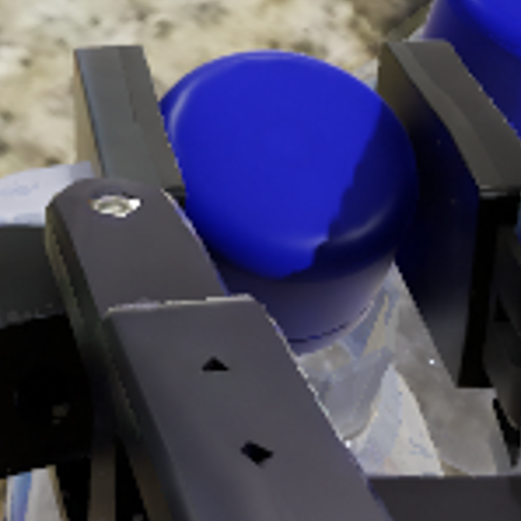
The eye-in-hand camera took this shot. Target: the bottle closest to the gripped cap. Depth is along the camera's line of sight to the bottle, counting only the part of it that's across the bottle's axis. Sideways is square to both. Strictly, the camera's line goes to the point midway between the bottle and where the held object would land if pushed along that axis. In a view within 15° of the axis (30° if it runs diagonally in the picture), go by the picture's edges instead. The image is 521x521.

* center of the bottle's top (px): [305, 297]
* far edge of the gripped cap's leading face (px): [287, 149]
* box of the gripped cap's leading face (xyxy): [128, 141, 381, 360]
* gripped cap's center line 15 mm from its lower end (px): [276, 172]
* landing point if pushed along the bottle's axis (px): [236, 303]
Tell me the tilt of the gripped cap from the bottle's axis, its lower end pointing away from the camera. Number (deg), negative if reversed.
7
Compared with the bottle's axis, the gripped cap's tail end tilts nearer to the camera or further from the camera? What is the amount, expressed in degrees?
7° nearer
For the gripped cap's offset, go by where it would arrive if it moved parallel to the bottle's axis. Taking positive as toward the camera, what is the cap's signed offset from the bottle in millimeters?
+4.4 mm
